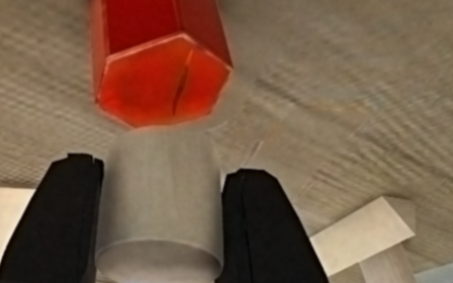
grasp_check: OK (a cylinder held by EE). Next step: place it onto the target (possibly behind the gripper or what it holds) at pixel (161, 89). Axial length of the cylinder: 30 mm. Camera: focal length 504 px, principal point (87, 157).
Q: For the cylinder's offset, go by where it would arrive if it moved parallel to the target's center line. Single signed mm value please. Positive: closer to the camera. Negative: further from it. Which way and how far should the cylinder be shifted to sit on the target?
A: -2.1

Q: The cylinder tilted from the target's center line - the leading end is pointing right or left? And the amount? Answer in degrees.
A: right, 8°

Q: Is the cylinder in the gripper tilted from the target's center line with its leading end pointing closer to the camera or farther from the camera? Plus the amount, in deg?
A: farther, 3°

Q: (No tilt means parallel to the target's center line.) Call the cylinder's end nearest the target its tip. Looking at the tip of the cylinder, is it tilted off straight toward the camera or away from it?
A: Away

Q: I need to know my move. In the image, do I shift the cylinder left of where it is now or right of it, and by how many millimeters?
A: Right of it, 2.5 mm

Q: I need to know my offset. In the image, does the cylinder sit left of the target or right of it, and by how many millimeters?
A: Left of it, 2.5 mm

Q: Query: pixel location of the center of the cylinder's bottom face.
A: (161, 159)

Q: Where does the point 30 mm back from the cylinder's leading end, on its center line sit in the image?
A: (157, 268)

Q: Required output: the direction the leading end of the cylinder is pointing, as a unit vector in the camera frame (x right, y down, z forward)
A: [0.12, -0.82, 0.56]

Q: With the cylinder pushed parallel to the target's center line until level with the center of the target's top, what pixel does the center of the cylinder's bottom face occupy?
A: (151, 86)
